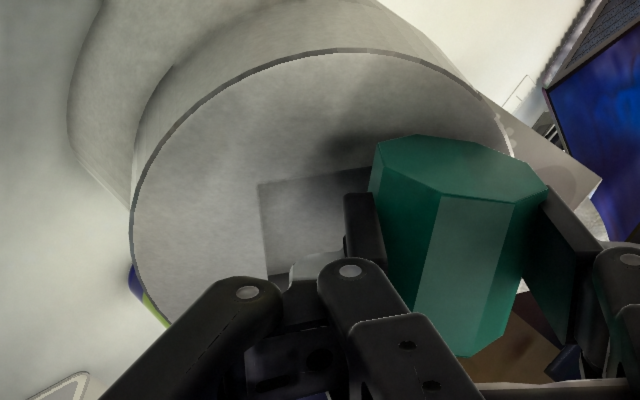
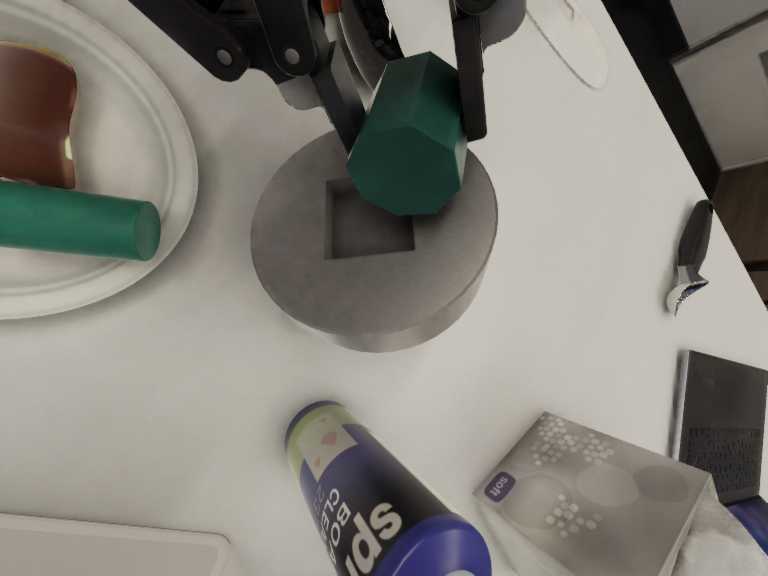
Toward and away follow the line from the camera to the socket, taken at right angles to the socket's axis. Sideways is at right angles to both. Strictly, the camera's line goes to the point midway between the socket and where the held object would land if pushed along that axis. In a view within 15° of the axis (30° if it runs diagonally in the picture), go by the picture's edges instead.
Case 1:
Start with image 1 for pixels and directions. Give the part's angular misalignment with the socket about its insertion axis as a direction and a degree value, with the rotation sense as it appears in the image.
clockwise 12.5 deg
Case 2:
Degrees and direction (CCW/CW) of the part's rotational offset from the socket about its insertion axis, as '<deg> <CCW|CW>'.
12.5 CW
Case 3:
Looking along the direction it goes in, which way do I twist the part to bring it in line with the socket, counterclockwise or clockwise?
Twist it 12.5° counterclockwise.
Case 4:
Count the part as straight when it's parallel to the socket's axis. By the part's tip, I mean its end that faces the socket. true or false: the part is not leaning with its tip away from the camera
false
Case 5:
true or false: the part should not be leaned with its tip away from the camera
true
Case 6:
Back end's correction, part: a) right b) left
a
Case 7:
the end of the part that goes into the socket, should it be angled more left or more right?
left
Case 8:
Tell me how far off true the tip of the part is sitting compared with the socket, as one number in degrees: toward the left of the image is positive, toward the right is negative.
-5.4°
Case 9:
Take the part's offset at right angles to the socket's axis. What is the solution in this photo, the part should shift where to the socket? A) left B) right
A
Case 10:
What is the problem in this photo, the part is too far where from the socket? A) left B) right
B
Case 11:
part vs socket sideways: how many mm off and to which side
27 mm, right
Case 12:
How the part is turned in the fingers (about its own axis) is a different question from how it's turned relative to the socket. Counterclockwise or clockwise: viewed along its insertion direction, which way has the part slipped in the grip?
It has slipped clockwise in the grip.
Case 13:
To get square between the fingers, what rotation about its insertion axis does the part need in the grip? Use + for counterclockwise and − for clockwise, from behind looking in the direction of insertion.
10.9°
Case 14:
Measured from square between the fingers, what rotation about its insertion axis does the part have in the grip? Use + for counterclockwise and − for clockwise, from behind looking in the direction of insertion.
-10.9°
